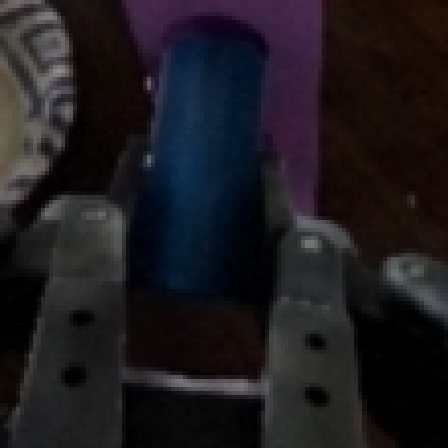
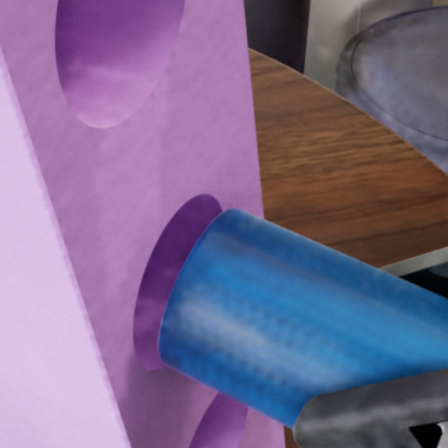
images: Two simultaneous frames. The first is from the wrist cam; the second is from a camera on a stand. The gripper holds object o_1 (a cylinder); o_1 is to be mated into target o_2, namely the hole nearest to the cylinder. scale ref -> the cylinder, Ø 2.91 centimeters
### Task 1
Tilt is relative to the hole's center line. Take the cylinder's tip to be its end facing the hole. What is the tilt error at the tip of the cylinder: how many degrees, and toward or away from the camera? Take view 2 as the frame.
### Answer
7° toward the camera
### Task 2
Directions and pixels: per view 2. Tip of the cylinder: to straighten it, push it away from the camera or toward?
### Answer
Away
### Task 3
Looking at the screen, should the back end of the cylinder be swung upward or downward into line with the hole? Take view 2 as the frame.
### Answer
upward
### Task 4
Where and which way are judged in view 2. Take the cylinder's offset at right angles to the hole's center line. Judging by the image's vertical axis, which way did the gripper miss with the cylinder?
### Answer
Up
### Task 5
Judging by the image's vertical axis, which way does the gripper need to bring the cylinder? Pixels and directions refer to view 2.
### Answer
Down
